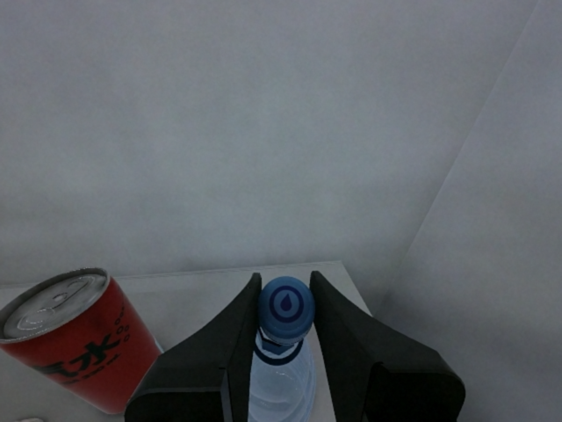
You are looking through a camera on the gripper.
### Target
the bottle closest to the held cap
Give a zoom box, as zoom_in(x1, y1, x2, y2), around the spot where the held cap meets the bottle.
zoom_in(230, 250, 350, 370)
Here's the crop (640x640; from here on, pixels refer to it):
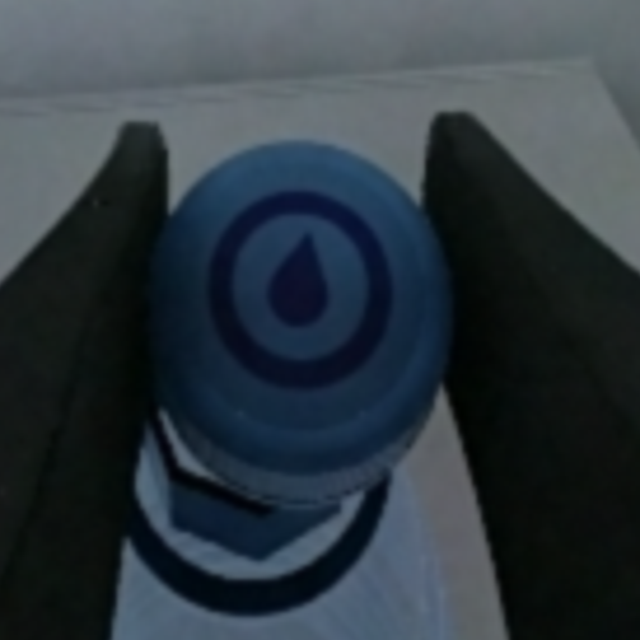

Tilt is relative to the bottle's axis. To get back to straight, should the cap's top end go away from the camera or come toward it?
Away

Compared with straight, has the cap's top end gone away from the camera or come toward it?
Toward
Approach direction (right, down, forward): [-0.03, 0.87, 0.49]

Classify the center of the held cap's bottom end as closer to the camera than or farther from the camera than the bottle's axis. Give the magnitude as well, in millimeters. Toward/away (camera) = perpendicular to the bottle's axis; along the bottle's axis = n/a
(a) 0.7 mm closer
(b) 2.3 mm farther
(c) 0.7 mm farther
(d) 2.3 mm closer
b

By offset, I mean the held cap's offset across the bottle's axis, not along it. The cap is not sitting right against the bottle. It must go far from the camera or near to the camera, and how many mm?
Near to the camera, by 2.3 mm.
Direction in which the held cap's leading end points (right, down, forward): [-0.01, 0.73, 0.68]
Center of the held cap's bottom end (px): x=295, y=327
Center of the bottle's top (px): x=252, y=379

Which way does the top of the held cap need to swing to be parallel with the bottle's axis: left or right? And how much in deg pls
0°

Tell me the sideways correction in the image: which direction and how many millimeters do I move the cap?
Left, 4.4 mm
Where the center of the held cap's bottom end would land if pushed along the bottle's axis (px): x=293, y=360
